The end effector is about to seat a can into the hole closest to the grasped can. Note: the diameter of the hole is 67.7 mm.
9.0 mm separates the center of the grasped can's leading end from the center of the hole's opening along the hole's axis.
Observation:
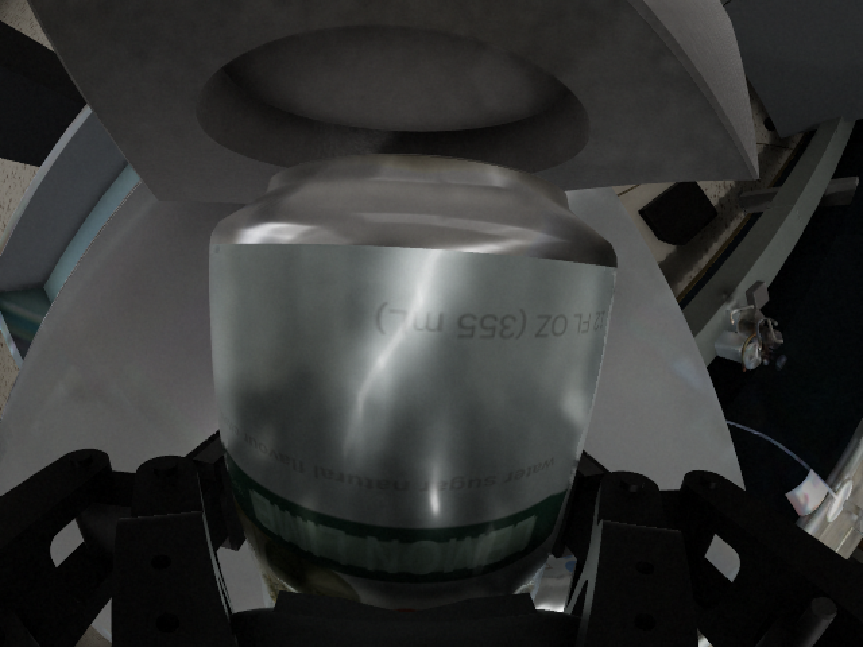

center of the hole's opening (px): [390, 137]
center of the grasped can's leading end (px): [418, 185]
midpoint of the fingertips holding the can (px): [397, 444]
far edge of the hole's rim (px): [392, 180]
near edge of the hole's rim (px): [387, 24]
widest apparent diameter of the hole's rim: 396 px
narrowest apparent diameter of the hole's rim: 155 px
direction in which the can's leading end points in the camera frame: [0.07, -0.98, -0.19]
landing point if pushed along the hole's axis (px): [421, 137]
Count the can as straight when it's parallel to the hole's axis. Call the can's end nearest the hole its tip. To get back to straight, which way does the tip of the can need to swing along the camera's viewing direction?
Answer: Away from the camera
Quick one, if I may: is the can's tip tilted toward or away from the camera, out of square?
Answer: Toward
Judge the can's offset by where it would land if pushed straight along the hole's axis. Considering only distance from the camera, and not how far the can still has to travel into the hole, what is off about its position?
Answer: It is too close to the camera
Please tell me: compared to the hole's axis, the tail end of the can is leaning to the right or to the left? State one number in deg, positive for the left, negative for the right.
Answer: 0
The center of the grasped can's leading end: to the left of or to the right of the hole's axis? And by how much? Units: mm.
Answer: 5.4 mm right
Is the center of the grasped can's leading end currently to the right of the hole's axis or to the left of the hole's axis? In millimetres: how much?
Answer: 5.4 mm right
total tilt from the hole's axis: 3°
